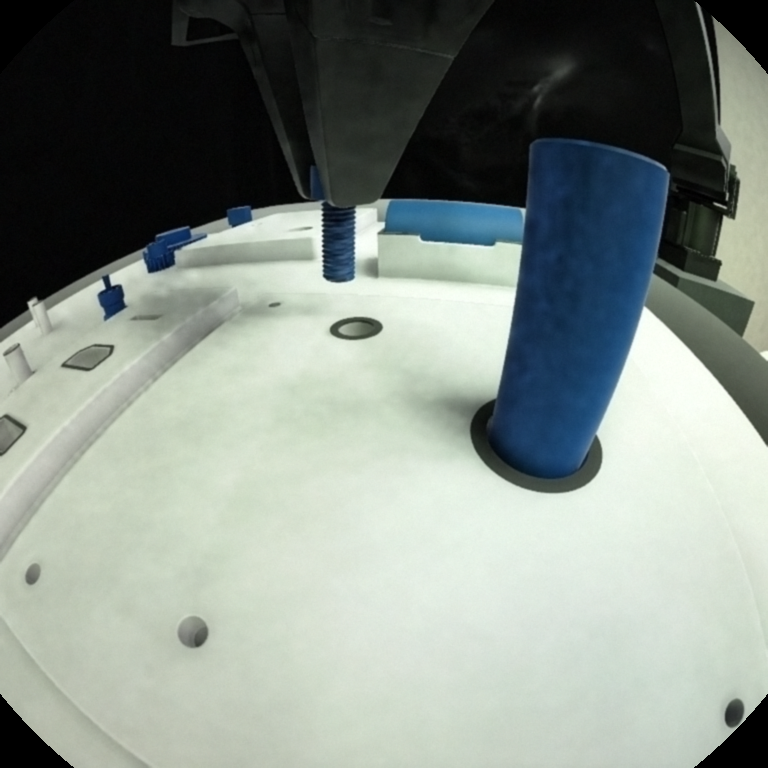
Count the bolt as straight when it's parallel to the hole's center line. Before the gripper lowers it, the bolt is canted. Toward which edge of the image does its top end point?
Right
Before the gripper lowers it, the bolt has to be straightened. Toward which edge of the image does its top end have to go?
Left
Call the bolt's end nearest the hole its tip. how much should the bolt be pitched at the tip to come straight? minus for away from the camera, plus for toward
+5°
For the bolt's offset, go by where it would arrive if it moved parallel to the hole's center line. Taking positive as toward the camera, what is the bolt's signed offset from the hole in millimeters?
-9 mm
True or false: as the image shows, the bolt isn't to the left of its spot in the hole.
False
